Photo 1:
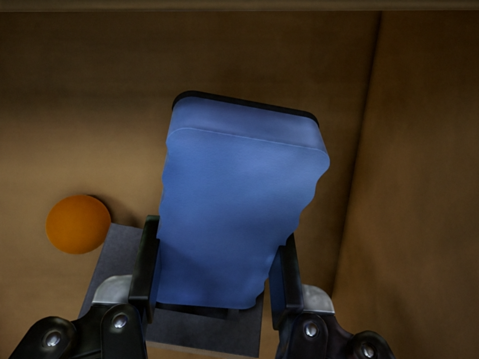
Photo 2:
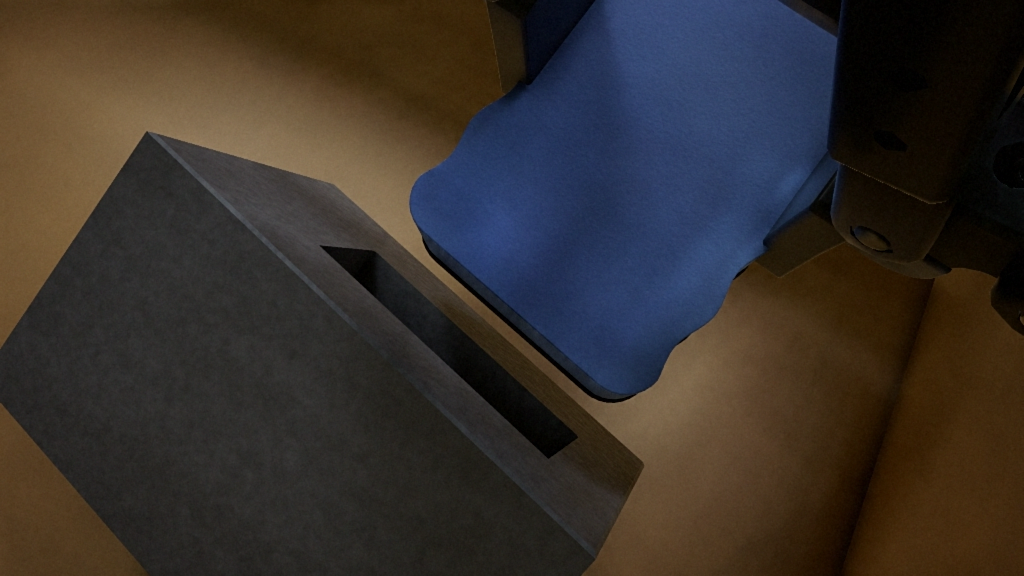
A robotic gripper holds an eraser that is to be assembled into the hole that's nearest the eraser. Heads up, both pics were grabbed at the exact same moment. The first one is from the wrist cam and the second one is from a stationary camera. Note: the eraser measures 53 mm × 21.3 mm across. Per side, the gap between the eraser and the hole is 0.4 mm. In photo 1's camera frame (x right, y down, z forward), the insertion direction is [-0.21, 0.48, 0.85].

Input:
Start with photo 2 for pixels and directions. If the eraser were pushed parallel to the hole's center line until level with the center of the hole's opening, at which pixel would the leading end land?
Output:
(473, 359)
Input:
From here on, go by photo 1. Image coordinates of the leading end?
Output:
(203, 287)
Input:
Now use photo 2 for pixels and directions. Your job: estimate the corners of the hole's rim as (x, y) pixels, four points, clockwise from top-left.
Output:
(316, 242), (374, 250), (578, 436), (551, 461)
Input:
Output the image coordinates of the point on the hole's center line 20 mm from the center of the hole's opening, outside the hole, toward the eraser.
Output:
(522, 255)
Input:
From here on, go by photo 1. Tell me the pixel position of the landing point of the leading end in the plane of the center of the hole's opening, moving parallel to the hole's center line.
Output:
(201, 291)
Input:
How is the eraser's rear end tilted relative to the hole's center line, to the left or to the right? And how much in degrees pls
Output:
Right, 1°
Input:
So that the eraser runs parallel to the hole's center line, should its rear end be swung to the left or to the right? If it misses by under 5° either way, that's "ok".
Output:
ok
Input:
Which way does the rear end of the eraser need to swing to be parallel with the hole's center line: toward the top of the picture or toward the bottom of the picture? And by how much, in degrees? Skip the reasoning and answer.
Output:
Down, 17°
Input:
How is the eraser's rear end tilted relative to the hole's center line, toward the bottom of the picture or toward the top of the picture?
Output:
Up
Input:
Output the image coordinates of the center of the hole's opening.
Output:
(193, 292)
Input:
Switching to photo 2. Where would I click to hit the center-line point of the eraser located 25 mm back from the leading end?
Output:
(599, 214)
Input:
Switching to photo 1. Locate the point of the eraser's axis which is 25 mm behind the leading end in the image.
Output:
(211, 261)
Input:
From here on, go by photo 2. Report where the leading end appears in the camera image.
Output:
(507, 318)
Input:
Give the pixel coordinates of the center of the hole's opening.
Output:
(452, 343)
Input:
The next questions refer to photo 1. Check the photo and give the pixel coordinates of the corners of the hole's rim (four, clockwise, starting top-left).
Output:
(149, 264), (243, 281), (238, 321), (138, 305)
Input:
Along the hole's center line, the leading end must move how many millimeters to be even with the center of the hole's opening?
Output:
10 mm
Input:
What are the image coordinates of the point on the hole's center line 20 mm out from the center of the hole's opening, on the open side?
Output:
(196, 284)
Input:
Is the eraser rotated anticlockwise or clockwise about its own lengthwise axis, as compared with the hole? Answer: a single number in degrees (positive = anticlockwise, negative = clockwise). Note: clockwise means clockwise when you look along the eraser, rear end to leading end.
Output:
5
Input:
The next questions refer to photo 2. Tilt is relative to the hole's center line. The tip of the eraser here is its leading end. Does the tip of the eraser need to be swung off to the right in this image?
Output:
Yes.
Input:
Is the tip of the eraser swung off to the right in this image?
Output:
No.
